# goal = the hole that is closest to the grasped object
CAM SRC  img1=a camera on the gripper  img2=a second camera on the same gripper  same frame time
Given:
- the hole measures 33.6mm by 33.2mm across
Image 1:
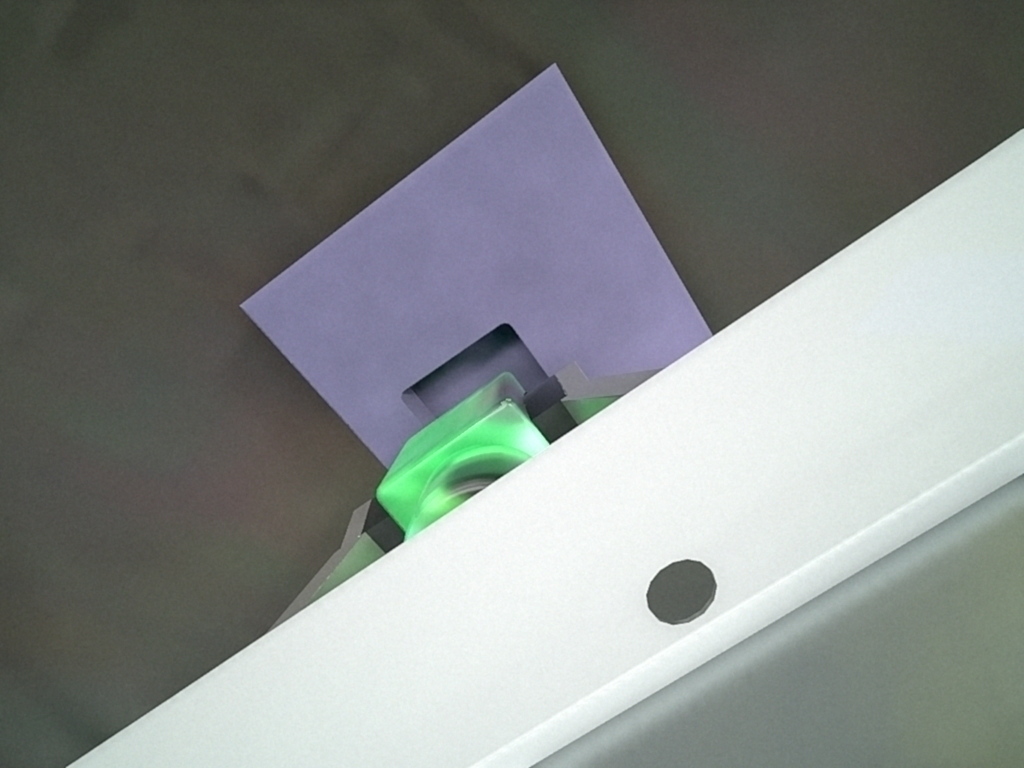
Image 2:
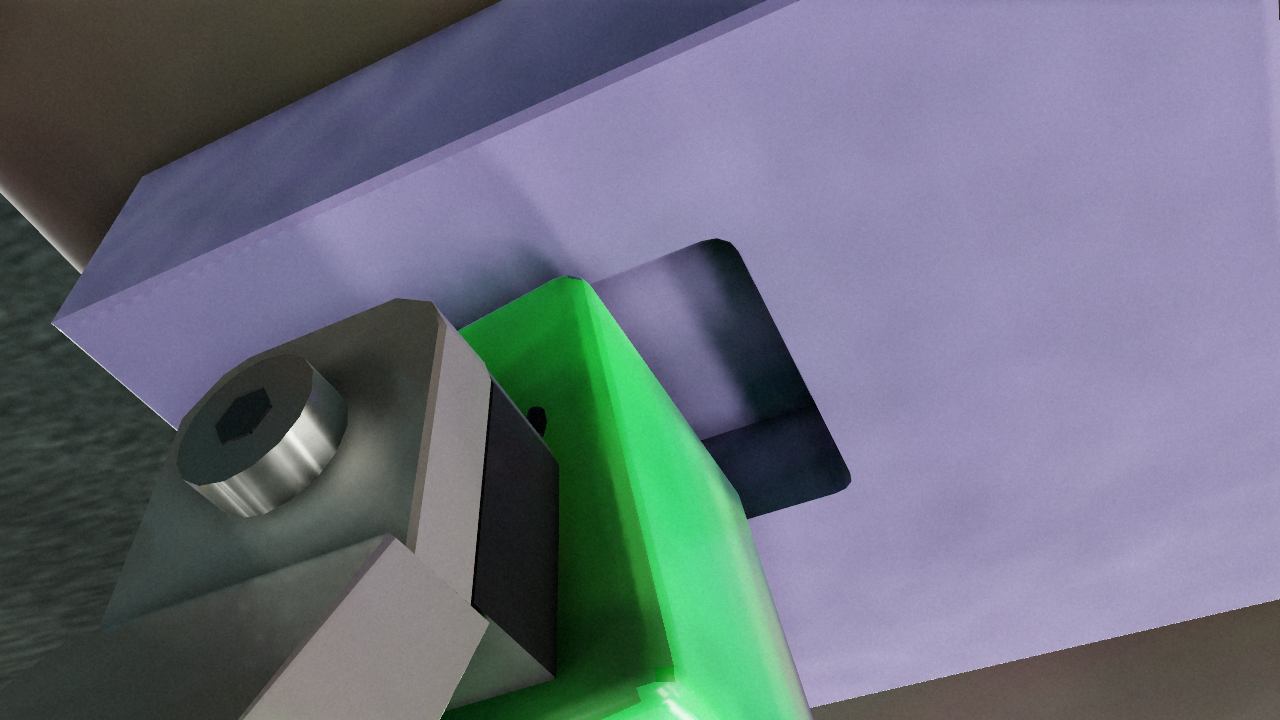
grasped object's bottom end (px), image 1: x=494, y=455
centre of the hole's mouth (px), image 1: x=491, y=408
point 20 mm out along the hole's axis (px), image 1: x=494, y=442
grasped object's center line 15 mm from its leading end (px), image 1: x=493, y=475
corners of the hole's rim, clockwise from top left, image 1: x=397, y=395, x=506, y=318, x=580, y=420, x=477, y=488
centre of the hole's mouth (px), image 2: x=625, y=432
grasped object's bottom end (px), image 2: x=503, y=474
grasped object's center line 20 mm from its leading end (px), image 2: x=527, y=681
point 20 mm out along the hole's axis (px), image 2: x=624, y=626
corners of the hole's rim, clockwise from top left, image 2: x=362, y=371, x=727, y=231, x=860, y=486, x=552, y=576
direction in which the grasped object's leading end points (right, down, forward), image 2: [-0.18, -0.65, 0.74]
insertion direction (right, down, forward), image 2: [-0.01, -0.69, 0.73]
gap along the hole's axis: 5.9 mm
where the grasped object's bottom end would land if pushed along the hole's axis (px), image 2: x=509, y=423
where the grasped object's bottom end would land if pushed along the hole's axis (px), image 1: x=493, y=445

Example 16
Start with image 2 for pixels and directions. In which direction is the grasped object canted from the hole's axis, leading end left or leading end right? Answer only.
left

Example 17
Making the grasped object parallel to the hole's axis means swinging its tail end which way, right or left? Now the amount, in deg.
left, 9.9°

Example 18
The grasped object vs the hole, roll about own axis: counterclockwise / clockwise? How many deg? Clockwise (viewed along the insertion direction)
counterclockwise, 1.3°

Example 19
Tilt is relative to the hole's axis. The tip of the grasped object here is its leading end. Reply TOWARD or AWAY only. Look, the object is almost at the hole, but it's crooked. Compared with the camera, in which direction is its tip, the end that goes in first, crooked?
AWAY

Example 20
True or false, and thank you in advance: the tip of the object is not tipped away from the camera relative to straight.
False

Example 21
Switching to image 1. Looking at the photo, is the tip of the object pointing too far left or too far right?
It's pointing too far right.

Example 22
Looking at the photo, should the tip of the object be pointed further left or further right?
It should be pointed further left.
